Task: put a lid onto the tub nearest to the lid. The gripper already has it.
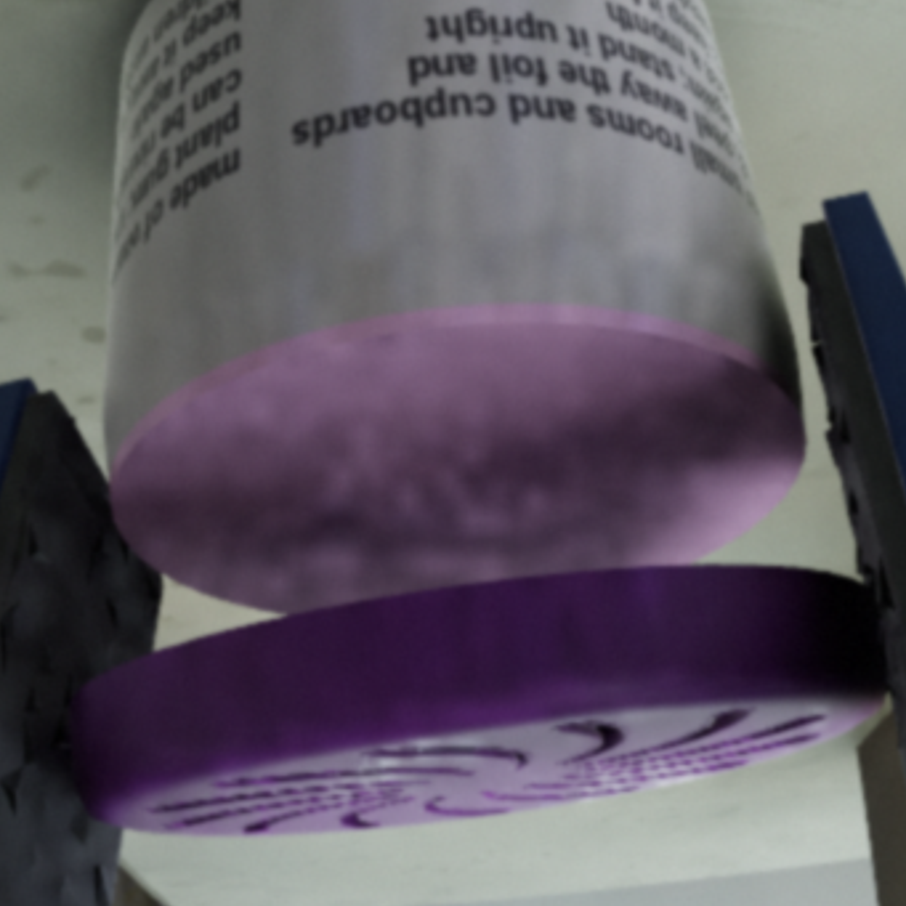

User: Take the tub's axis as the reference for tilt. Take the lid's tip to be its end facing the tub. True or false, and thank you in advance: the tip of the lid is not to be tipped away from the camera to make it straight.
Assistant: False
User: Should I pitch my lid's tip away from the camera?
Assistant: Yes.
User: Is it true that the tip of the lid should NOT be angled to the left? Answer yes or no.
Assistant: yes
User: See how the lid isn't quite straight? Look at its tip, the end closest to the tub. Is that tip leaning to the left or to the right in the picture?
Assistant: Left
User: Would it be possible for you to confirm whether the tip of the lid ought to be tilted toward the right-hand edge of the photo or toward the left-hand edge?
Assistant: It ought to be tilted toward the right-hand edge.
